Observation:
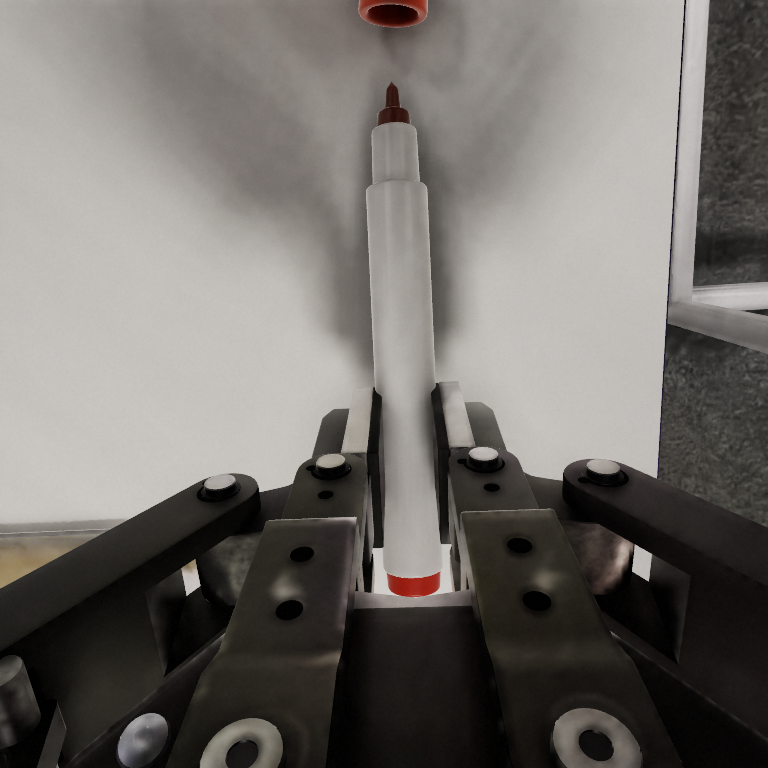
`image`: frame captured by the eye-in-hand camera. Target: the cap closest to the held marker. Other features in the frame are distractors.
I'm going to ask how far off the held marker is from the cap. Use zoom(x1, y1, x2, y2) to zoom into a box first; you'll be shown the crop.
zoom(270, 0, 530, 260)
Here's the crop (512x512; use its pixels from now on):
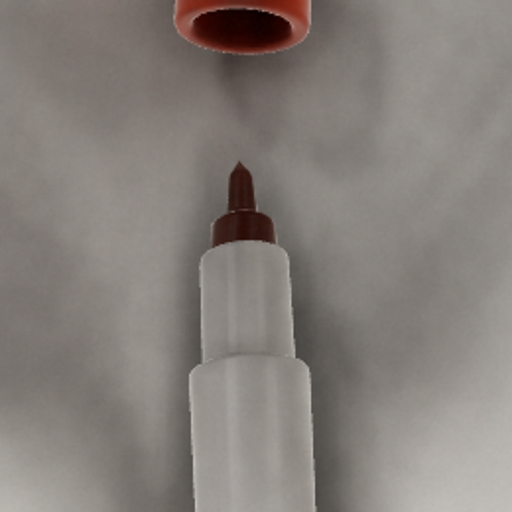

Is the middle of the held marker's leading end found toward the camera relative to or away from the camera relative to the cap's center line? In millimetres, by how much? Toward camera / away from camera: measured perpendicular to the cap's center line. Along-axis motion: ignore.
0 mm

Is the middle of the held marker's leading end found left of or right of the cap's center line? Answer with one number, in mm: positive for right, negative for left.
0

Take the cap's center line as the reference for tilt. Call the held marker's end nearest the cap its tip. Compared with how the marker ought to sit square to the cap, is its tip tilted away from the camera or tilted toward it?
Away from the camera

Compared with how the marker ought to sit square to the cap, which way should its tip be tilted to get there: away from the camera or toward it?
Toward it

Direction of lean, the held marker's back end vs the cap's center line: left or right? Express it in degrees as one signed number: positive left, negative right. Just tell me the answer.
-5

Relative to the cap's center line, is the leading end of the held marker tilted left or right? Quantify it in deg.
left, 5°
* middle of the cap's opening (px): [241, 30]
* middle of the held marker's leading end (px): [239, 160]
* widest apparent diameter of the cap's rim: 98 px
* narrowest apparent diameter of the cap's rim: 39 px
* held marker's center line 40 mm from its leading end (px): [254, 484]
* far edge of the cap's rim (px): [241, 49]
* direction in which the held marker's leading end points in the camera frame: [-0.05, -1.00, -0.03]
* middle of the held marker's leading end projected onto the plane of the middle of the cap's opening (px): [244, 29]
